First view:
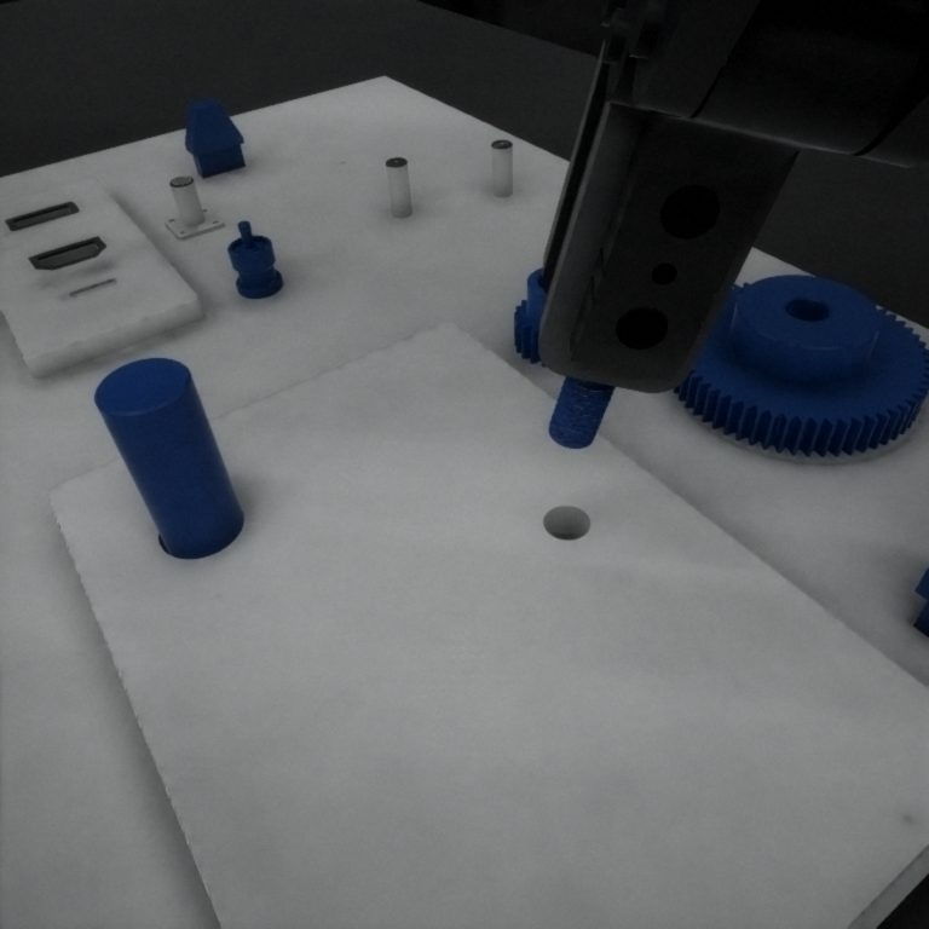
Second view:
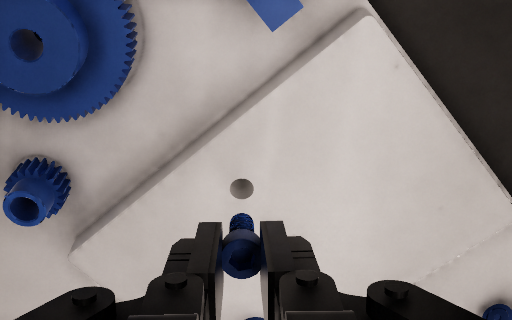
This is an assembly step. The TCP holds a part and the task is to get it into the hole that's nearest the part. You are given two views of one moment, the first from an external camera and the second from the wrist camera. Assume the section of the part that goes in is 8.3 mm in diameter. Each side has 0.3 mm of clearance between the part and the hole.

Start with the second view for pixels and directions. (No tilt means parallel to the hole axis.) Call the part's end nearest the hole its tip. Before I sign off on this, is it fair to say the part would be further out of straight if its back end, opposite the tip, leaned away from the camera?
No

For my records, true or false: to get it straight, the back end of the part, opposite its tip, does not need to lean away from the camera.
False

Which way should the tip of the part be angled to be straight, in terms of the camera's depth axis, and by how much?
Toward the camera, 12°
